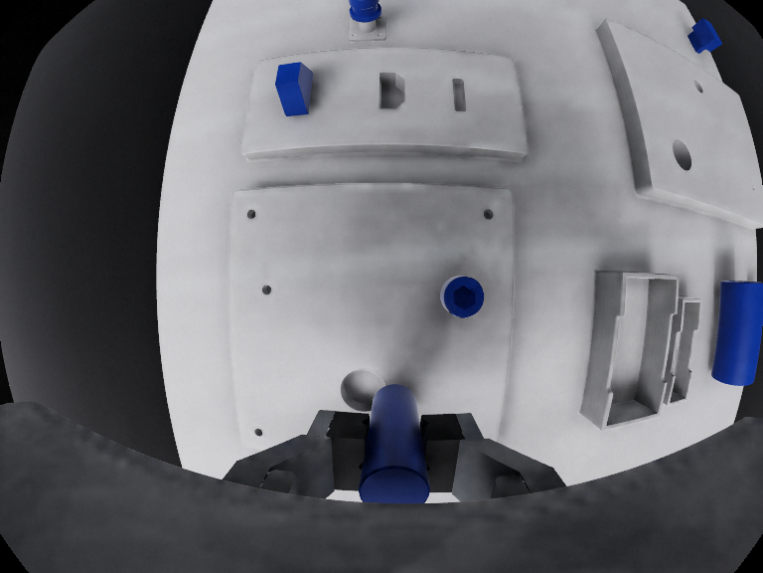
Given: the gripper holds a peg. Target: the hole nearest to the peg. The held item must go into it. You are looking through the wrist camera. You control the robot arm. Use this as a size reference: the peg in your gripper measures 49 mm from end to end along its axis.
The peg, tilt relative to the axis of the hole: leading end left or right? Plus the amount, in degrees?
left, 1 degree
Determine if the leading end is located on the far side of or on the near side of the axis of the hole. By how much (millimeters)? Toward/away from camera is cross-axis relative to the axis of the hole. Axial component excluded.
far side, 1.4 mm
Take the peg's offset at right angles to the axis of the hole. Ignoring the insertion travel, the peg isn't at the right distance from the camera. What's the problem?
It's too far from the camera.
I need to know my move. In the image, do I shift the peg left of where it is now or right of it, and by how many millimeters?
Left of it, 12.2 mm
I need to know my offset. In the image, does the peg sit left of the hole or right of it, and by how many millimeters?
Right of it, 12.2 mm
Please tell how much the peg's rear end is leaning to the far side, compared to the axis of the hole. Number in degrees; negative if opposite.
2
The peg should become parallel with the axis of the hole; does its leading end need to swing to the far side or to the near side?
far side
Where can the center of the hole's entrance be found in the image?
(363,391)
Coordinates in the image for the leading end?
(394,403)
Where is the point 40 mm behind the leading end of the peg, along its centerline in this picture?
(394,470)
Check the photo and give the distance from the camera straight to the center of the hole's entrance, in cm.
12.0 cm
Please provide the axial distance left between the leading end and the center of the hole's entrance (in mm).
4.7 mm
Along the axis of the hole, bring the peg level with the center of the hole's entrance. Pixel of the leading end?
(394,398)
